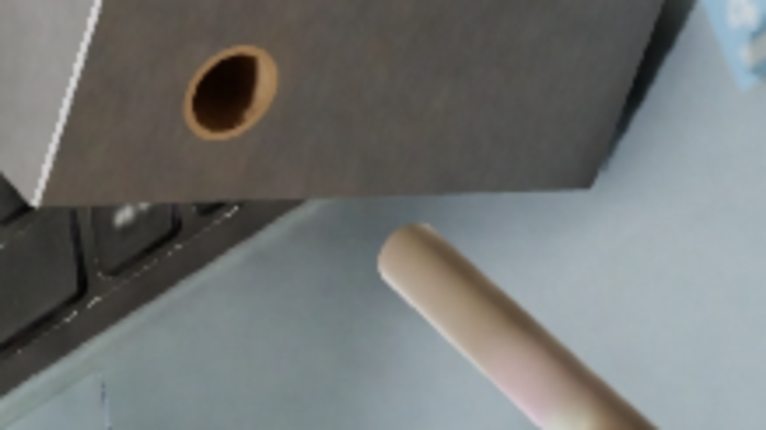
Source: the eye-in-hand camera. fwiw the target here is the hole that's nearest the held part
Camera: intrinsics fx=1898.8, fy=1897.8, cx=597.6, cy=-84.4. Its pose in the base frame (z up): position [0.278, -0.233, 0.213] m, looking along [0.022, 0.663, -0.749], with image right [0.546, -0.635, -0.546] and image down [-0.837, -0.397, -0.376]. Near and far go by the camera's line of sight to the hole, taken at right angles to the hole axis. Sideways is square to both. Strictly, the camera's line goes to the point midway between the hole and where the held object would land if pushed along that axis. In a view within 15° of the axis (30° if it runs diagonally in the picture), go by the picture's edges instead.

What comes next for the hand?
Swing the held part's tail end 5° farther from the camera, pivoting on its leading end. Move the held part 9 mm closer to the camera. Then push it straight in.

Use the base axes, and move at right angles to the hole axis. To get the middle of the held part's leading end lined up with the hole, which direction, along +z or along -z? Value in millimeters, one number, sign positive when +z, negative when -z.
8

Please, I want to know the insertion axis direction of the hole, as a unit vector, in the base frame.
[0.00, 1.00, 0.00]

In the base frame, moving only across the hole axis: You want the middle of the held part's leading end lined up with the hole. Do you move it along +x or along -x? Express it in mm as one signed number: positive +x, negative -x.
2

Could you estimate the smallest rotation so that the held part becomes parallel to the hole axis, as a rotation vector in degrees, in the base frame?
[5, 0, -1]

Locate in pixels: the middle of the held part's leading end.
(402,248)

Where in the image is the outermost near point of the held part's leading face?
(384,231)

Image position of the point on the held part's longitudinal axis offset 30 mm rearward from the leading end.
(588,418)

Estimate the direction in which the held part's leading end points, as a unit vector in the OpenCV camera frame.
[-0.59, -0.35, 0.72]

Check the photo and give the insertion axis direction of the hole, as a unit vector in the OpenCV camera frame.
[-0.64, -0.40, 0.66]

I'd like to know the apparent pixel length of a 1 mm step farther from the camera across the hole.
7.3

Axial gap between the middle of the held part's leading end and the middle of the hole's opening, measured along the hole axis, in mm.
23 mm

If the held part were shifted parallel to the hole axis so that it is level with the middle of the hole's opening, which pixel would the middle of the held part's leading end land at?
(277,134)
